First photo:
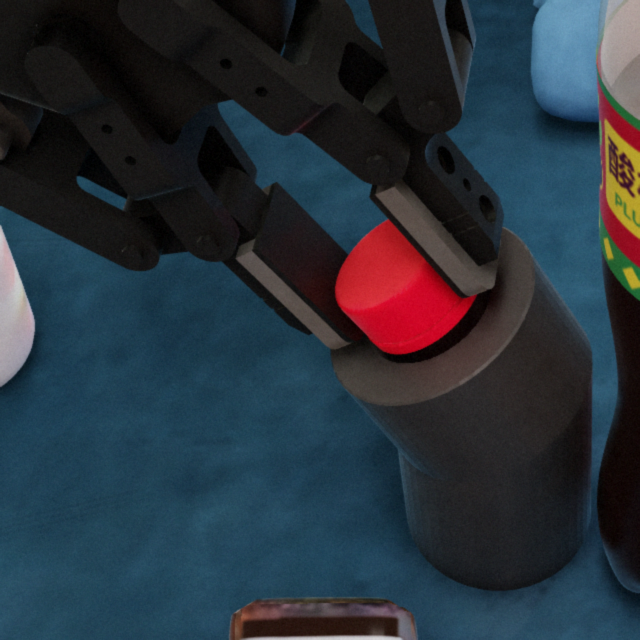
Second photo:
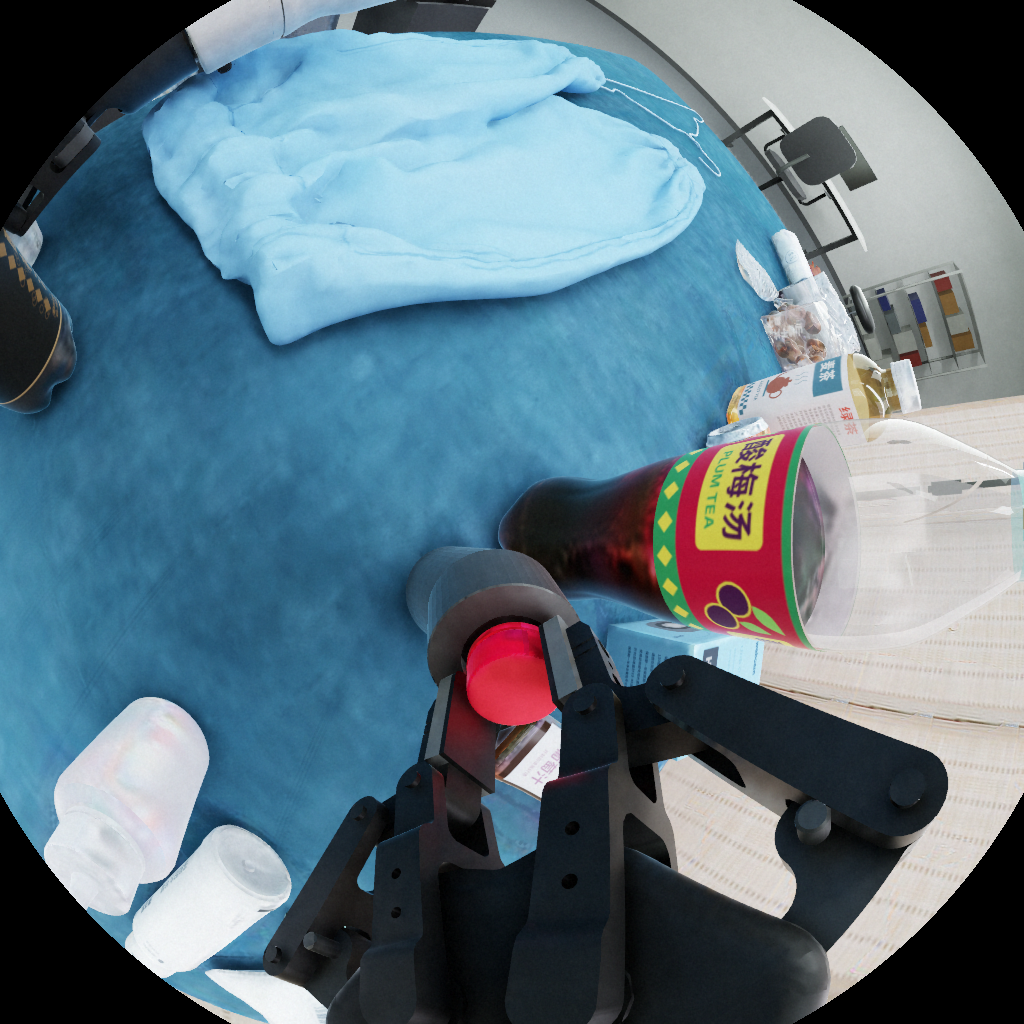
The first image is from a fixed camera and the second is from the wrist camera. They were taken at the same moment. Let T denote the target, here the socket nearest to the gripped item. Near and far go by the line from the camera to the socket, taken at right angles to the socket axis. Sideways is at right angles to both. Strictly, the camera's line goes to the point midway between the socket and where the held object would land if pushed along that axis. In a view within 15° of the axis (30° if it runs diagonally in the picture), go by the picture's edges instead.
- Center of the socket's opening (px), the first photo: (428, 308)
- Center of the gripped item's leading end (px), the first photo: (426, 301)
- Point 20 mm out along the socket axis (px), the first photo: (387, 256)
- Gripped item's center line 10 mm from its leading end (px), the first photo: (401, 275)
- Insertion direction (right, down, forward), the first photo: [0.51, 0.60, 0.62]
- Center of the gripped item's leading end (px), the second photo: (514, 661)
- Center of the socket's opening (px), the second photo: (508, 656)
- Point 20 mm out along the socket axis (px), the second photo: (520, 693)
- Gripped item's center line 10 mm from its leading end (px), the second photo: (516, 680)
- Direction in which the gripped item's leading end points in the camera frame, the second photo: [-0.05, -0.27, 0.96]
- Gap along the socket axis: 3.2 mm
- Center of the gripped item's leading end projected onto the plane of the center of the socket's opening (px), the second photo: (512, 655)
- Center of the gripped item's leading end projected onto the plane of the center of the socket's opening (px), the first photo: (433, 310)
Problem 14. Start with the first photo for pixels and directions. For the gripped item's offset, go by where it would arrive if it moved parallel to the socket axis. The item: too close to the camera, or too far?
Too close
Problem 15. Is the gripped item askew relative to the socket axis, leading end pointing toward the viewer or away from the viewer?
Toward
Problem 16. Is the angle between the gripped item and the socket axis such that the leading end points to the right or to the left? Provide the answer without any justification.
Right
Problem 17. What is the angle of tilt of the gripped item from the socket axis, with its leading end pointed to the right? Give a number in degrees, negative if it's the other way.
4
